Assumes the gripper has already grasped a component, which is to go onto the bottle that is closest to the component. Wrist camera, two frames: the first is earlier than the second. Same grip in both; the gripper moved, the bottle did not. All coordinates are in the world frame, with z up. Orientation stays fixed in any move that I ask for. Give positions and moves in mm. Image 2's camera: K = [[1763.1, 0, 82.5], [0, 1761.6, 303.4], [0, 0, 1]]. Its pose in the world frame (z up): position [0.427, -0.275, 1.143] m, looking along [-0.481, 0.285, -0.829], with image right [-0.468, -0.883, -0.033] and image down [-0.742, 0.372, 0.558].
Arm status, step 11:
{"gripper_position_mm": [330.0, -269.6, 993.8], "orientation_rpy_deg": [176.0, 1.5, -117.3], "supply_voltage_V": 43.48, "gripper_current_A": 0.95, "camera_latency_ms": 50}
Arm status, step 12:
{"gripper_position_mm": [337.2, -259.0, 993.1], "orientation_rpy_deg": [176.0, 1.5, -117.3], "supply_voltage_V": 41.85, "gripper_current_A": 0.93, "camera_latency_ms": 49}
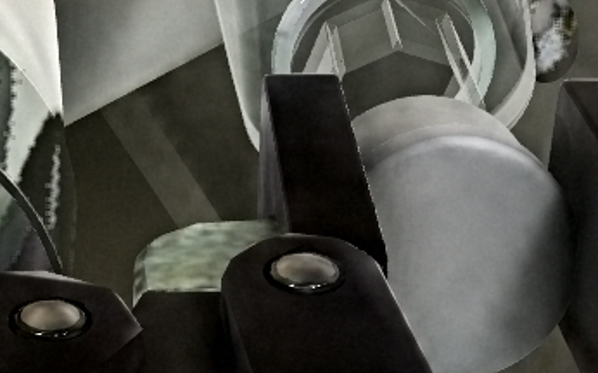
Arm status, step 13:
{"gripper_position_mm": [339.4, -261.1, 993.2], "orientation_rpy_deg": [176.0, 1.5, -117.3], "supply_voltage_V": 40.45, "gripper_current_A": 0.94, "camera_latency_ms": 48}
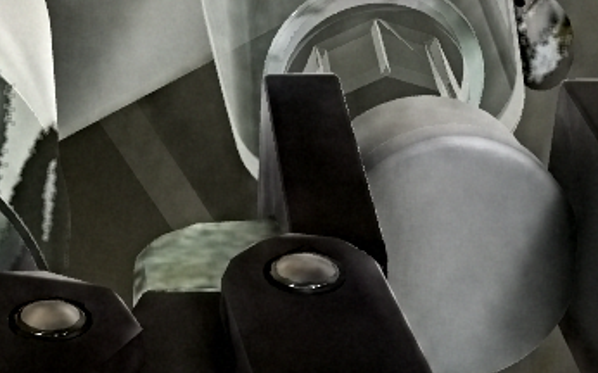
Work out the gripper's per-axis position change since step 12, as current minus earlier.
[2.2, -2.1, 0.1]
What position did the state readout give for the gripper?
[339.4, -261.1, 993.2]
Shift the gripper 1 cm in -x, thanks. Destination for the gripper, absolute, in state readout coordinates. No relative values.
[329.4, -261.1, 993.2]
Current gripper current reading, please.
0.94 A
